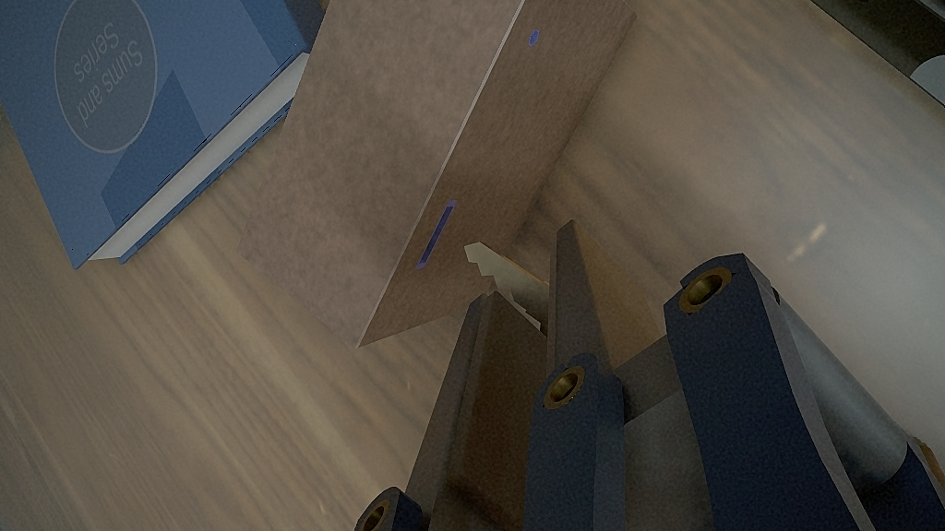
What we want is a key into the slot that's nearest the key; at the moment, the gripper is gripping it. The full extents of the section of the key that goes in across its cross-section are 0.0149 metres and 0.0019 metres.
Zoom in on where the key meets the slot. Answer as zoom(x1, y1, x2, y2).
zoom(370, 130, 590, 350)
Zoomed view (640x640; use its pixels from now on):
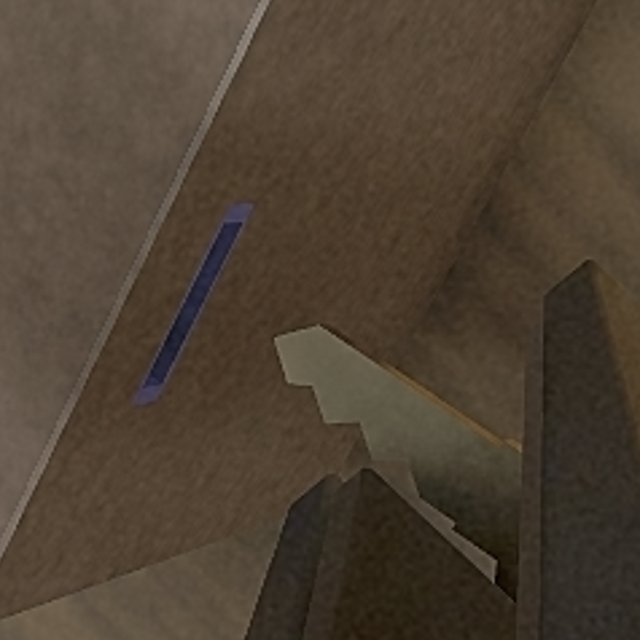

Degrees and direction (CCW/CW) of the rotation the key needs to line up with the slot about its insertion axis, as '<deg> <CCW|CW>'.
3 CCW

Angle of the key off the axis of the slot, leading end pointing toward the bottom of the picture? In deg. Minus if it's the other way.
-1

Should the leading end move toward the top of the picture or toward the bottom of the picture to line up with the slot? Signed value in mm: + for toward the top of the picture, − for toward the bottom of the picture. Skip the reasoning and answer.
-2

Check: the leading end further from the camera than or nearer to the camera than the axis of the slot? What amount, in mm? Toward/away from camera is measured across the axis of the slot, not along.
nearer, 4 mm

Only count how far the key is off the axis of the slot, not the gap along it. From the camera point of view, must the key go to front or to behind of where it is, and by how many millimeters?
To behind, 4 mm

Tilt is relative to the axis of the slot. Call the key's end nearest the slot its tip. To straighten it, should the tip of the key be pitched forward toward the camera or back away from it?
The tip should be pitched forward toward the camera.

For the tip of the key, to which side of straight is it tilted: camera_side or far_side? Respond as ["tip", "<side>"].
["tip", "far_side"]

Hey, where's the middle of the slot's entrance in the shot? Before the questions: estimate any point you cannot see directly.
[192, 305]

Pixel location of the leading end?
[280, 335]

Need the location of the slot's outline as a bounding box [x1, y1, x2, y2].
[142, 222, 243, 387]

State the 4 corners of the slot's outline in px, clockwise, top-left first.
[223, 223], [243, 222], [162, 383], [142, 387]

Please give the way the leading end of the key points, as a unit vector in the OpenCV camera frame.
[-0.75, -0.55, 0.37]

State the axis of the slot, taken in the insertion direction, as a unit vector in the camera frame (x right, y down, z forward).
[-0.77, -0.54, 0.33]

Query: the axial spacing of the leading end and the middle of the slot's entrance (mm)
10 mm

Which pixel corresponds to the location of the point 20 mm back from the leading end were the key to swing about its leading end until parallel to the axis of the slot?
[479, 471]

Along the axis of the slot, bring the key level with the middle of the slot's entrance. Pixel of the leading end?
[191, 274]
